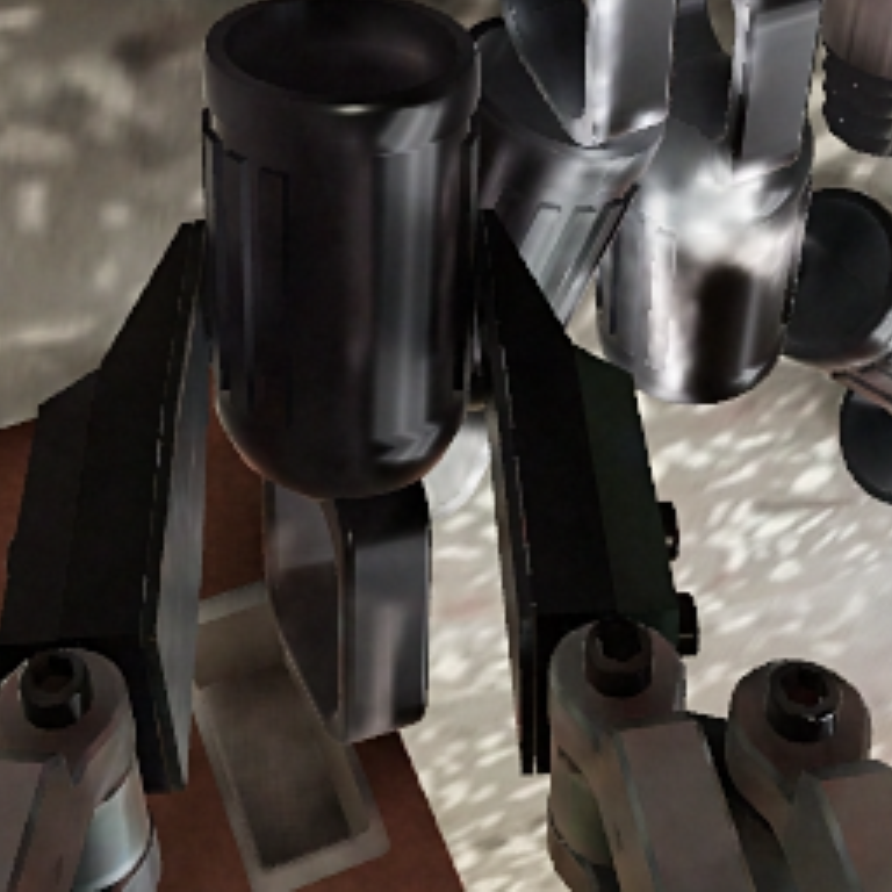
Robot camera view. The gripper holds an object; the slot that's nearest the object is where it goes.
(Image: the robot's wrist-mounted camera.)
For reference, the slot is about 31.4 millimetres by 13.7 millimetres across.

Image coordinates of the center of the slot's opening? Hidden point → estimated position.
[272, 726]
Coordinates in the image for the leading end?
[341, 679]
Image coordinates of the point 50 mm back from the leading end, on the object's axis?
[353, 321]
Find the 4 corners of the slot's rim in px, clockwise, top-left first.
[178, 631], [283, 596], [374, 829], [259, 873]
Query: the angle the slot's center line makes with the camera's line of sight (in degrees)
27°
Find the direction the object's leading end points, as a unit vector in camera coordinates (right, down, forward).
[-0.04, 0.91, 0.42]
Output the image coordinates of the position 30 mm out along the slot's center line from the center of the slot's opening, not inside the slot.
[265, 592]
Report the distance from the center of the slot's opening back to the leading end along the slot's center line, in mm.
4.8 mm
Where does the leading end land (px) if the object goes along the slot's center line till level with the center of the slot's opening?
[341, 698]
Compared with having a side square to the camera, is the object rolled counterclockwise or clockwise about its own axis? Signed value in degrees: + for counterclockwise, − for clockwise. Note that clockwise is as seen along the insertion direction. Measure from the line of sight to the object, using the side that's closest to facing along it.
23
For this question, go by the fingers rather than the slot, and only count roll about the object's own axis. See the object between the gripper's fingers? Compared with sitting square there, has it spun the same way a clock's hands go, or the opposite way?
It has spun the opposite way to a clock's hands, by 21°.
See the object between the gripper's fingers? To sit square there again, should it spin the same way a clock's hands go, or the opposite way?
It should spin the same way as a clock's hands, by 21°.
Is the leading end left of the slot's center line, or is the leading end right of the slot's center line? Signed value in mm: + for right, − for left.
8.3
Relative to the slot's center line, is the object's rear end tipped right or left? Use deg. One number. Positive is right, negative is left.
2
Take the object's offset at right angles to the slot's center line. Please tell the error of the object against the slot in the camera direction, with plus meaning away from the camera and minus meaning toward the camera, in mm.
+3.1 mm
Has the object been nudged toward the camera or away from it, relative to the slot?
Away from it
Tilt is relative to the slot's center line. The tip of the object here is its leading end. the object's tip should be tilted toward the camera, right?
no
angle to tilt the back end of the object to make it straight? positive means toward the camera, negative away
+18°
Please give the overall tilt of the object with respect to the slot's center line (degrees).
18°
